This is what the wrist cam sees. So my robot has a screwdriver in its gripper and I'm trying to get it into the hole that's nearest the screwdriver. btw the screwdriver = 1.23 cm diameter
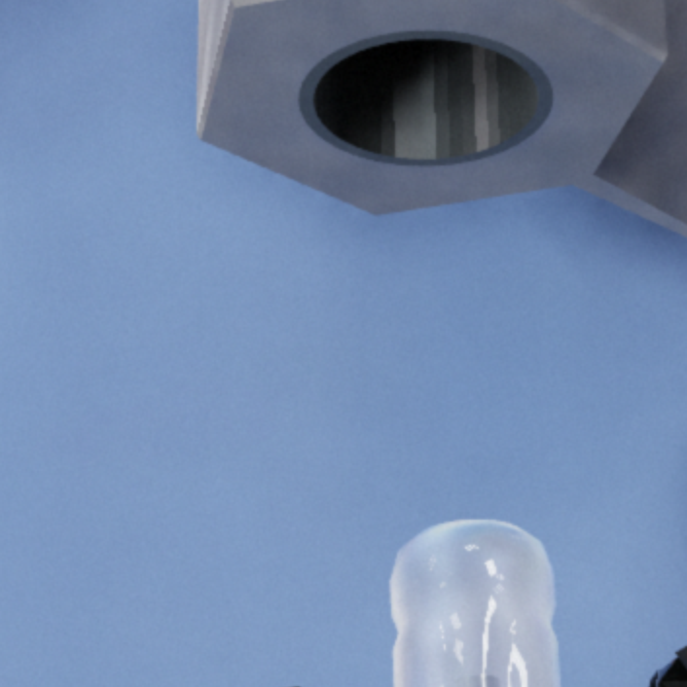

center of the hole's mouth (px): (426, 102)
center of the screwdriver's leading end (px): (469, 528)
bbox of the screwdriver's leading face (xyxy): [403, 505, 534, 550]
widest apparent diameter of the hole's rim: 224 px
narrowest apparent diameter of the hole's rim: 119 px
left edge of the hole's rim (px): (313, 104)
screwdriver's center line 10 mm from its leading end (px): (476, 654)
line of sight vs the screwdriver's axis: 70°
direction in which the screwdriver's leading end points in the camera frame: [-0.06, -0.94, 0.34]
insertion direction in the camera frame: [-0.04, -0.94, 0.34]
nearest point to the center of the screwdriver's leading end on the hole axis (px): (436, 477)
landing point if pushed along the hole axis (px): (457, 174)
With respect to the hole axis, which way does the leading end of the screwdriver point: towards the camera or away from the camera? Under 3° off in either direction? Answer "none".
none
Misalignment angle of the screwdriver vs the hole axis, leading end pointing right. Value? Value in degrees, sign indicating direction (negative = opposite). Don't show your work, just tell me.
-1
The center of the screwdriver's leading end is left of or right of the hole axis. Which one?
right
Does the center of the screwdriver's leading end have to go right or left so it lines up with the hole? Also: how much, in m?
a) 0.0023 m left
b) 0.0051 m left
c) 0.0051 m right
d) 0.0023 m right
a
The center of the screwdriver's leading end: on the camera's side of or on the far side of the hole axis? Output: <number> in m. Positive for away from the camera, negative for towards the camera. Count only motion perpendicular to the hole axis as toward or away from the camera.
+0.0110
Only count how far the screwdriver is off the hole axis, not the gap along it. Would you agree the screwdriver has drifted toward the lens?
No
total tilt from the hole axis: 1°
